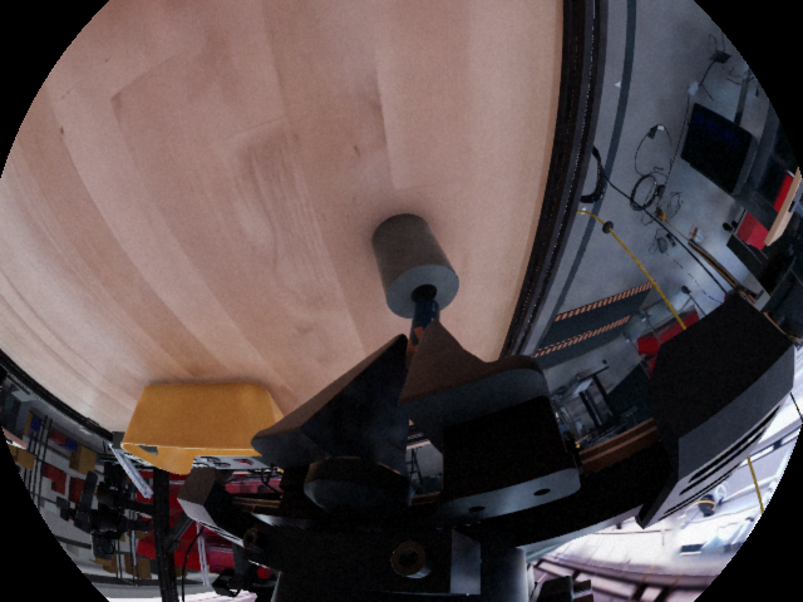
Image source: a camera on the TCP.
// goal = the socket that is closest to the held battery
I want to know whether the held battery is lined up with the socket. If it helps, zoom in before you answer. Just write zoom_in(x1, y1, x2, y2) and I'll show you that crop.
zoom_in(360, 210, 490, 340)
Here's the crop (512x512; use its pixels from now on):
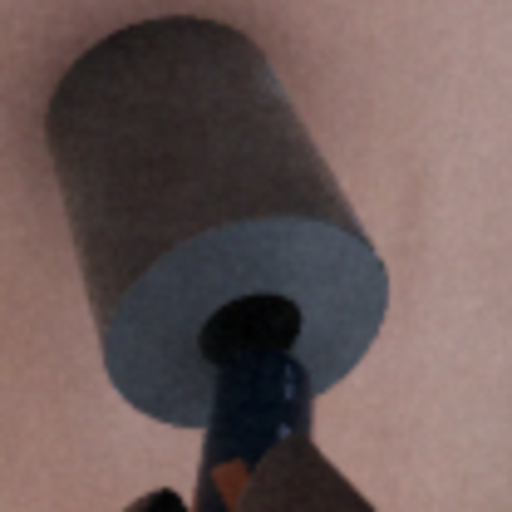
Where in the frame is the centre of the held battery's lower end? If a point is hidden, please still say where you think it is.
(263, 391)
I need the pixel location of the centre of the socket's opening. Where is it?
(250, 333)
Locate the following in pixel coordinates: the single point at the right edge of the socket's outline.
(301, 313)
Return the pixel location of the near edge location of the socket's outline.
(237, 298)
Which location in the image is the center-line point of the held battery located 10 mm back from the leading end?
(259, 426)
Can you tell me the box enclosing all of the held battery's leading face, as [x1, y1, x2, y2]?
[213, 346, 313, 435]
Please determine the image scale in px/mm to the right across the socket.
7.2
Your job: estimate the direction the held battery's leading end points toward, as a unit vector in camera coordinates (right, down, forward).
[0.13, -0.43, 0.89]
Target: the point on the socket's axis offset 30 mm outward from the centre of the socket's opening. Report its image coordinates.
(319, 505)
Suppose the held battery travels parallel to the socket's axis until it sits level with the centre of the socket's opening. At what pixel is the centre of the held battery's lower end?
(255, 370)
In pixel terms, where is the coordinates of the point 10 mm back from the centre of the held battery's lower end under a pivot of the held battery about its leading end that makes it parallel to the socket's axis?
(284, 445)
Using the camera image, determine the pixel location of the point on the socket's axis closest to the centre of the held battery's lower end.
(259, 354)
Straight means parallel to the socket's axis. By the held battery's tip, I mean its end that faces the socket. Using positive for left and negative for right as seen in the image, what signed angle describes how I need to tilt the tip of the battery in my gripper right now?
12°
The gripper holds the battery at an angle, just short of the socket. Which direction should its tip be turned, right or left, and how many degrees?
Left, 12 degrees
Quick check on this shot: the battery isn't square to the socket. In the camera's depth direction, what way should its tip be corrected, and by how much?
Toward the camera, 27°
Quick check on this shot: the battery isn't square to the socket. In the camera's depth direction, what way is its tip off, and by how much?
Away from the camera, 27°
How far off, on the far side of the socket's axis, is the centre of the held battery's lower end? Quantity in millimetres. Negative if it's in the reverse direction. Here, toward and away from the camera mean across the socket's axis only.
+7.9
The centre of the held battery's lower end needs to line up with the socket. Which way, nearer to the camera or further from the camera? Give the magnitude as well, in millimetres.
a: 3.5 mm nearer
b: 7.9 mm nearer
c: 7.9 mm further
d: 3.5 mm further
b
